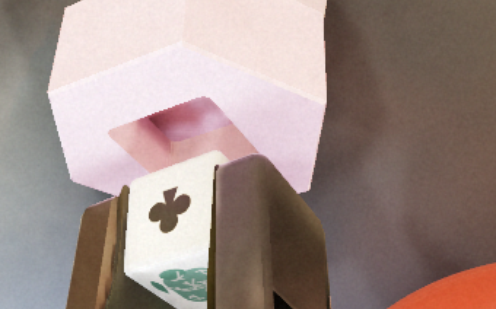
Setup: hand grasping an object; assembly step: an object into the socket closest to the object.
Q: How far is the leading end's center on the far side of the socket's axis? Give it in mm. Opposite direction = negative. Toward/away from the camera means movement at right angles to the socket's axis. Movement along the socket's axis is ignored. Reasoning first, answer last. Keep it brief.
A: Leading end at (201, 188), socket at (186, 146)
Gap along the axis ≈ 6.2 mm
Pushed straight in, it lands at (203, 154)
Its miss has a component of 6.9 px away from the camera
Scale that way ≈ 3.75 px/mm
Offset = 6.9 / 3.75 = 1.8 mm
=> 1.8
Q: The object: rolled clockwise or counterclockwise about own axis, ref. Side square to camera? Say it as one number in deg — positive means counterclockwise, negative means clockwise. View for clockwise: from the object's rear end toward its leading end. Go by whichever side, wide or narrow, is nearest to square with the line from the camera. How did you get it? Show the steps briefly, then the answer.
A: Across its leading end, its midline runs from (157, 202) to (248, 173)
Square to the camera, that would run from (148, 187) to (255, 190)
So it's rolled about 33° counterclockwise
=> 33
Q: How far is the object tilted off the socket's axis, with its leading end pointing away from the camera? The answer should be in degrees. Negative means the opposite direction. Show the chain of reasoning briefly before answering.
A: If it were straight, the object would be seen about 58° from end-on
It's seen about 57° from end-on
Its rear end leans 58 - 57 = 1° toward the camera, so its leading end points away from the camera
=> 1
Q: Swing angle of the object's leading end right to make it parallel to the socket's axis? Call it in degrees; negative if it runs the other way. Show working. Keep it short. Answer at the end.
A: Leading end at (201, 188)
10 mm back along its center line: (199, 247)
If it were straight, that would be at (197, 247)
The difference has a component of 2.2 px right
At about 7.03 px/mm, that's 2.2 / 7.03 = 0.3 mm
Its rear end leans asin(0.3 / 10) = 2° that way, so its leading end points left
=> 2
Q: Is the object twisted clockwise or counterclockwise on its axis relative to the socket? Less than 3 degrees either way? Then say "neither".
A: neither
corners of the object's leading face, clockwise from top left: (125, 177), (218, 144), (275, 199), (186, 226)
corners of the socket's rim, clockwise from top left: (102, 130), (207, 94), (268, 162), (168, 190)
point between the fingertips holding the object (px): (204, 214)
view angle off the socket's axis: 55 degrees
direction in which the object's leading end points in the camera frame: [0.06, -0.82, 0.56]
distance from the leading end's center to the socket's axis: 3.3 mm
